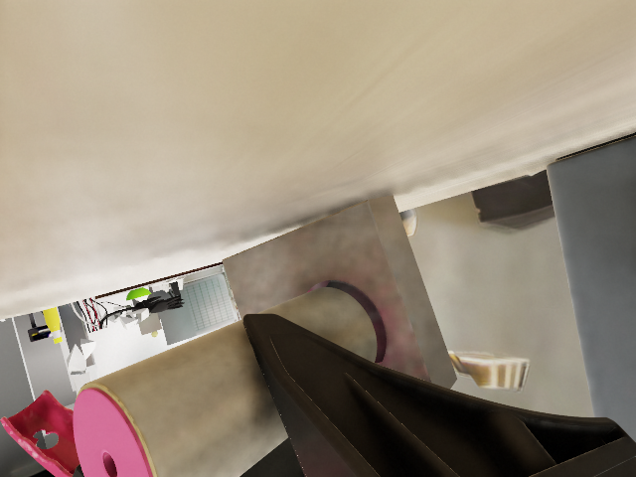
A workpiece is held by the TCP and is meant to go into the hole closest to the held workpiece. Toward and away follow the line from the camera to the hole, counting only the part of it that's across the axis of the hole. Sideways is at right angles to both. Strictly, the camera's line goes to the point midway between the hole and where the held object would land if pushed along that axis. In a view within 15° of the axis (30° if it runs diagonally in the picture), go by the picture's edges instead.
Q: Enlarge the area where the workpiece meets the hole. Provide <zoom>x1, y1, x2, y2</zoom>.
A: <zoom>60, 87, 450, 477</zoom>
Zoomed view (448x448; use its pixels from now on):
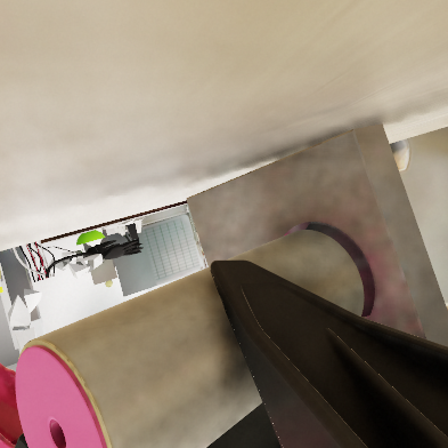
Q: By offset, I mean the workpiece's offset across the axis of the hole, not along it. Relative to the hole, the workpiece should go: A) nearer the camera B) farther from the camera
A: A
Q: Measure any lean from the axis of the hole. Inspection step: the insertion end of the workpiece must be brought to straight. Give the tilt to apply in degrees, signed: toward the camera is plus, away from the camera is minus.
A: -2°
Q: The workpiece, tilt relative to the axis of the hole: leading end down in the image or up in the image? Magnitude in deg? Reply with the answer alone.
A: Down, 1 deg
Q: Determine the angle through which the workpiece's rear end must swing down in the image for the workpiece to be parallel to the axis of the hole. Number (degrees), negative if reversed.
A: 1
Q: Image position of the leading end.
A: (316, 283)
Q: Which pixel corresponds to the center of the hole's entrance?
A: (321, 279)
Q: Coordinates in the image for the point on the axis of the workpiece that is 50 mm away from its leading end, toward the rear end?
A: (221, 338)
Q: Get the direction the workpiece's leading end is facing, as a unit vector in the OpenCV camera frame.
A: [0.60, -0.15, 0.78]
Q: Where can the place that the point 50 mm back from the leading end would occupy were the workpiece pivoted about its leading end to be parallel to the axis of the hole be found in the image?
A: (226, 340)
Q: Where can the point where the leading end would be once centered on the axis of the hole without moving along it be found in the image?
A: (319, 280)
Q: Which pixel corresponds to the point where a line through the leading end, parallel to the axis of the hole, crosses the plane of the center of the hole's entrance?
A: (318, 282)
